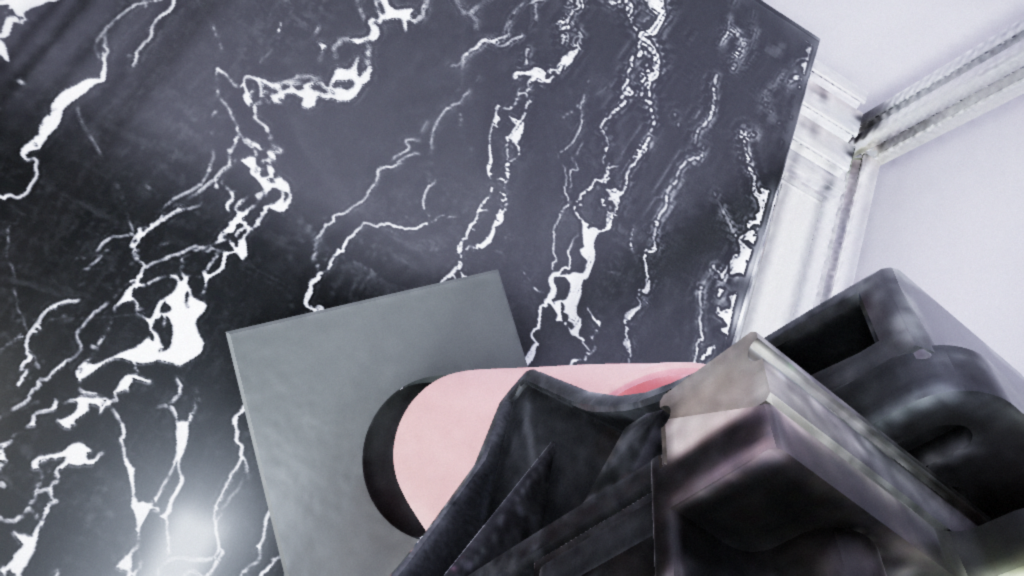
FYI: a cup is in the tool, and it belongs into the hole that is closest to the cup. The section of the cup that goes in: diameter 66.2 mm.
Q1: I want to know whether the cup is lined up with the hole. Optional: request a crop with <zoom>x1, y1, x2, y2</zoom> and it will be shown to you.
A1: <zoom>240, 226, 590, 576</zoom>
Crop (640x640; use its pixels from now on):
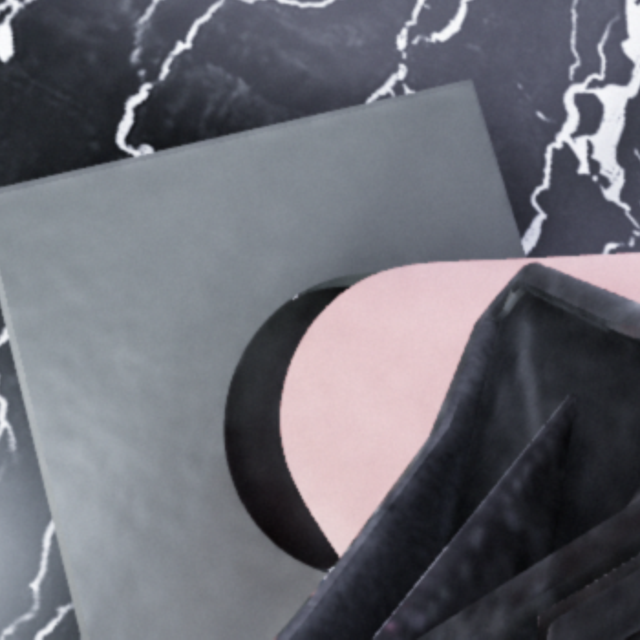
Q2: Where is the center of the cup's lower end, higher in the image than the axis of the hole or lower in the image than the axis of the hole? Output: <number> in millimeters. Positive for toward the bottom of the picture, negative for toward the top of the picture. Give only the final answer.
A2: -3.1
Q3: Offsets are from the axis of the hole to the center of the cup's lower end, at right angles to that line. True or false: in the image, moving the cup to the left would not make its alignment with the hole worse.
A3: True
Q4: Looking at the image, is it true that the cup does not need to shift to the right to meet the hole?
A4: Yes
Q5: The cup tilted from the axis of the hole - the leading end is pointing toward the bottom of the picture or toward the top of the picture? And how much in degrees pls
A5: up, 13°
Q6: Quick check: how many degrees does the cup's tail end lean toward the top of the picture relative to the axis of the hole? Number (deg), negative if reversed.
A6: -13
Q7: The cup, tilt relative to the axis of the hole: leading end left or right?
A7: left
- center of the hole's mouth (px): (374, 421)
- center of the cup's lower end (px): (415, 404)
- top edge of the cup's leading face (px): (429, 264)
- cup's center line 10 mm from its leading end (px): (433, 413)
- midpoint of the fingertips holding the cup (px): (593, 287)
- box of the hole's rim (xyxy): [223, 273, 514, 577]
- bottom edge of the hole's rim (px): (370, 579)
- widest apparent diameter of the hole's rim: 306 px
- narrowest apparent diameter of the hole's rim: 289 px
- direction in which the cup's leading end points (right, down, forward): [-0.43, 0.01, 0.90]
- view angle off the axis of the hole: 14°
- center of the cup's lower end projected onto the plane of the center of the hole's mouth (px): (393, 407)
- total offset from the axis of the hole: 5.3 mm
